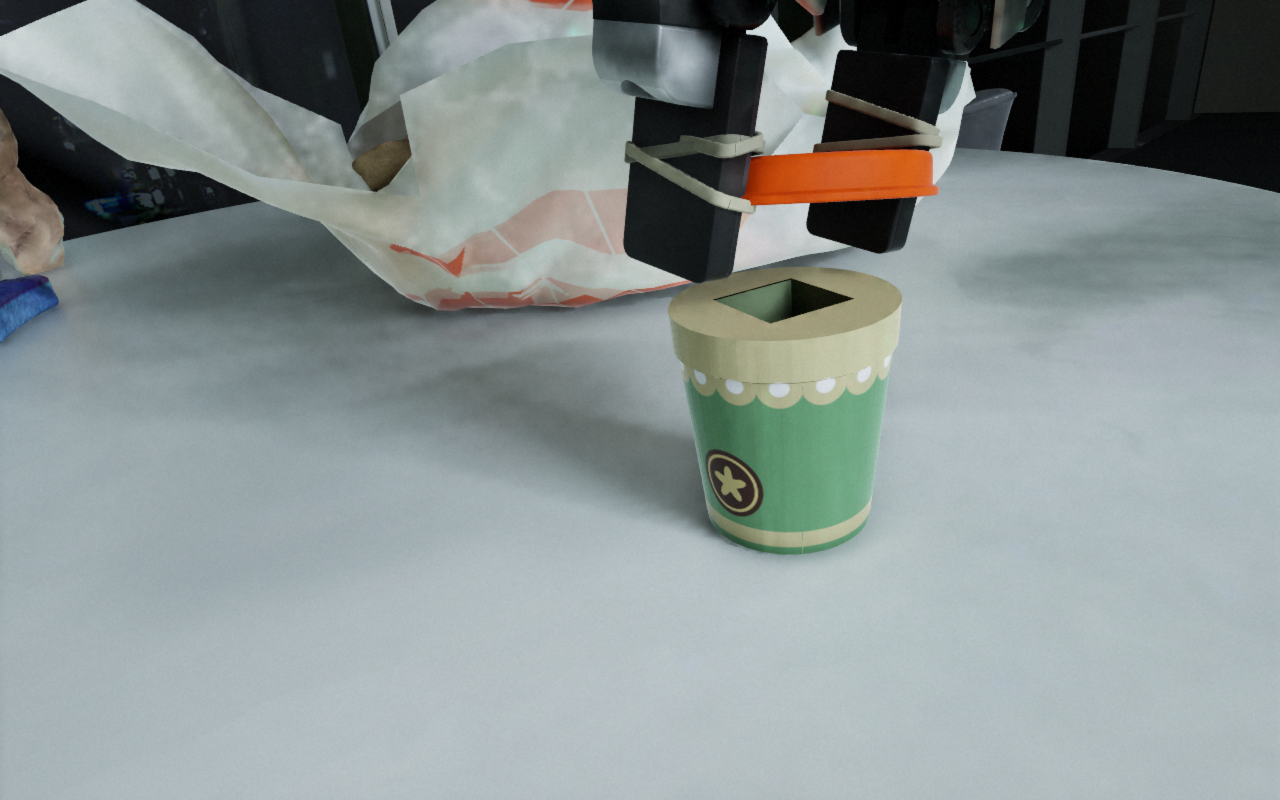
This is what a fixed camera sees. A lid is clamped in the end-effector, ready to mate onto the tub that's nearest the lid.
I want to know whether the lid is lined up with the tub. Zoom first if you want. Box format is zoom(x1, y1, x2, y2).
zoom(620, 0, 1080, 460)
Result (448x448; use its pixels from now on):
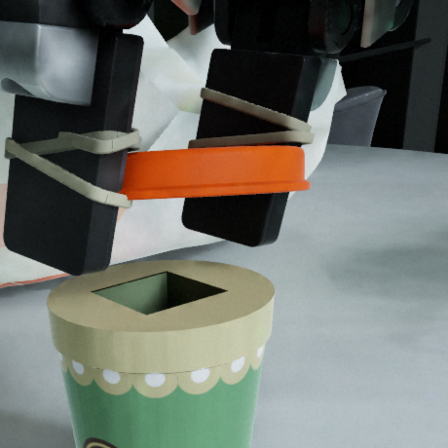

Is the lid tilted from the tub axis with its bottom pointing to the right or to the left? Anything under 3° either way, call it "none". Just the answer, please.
none

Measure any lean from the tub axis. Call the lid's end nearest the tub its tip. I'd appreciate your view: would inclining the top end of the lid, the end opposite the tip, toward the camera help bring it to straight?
Yes

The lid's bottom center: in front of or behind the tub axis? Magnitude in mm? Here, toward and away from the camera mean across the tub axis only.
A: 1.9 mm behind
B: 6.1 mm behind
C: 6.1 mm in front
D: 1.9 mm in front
D

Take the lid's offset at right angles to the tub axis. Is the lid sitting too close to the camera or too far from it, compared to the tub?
Too close
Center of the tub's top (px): (157, 291)
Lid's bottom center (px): (167, 196)
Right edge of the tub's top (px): (274, 285)
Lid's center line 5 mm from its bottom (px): (167, 169)
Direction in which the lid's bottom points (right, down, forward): [0.05, 0.97, 0.26]
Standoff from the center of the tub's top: 19.8 mm
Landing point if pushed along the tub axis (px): (169, 293)
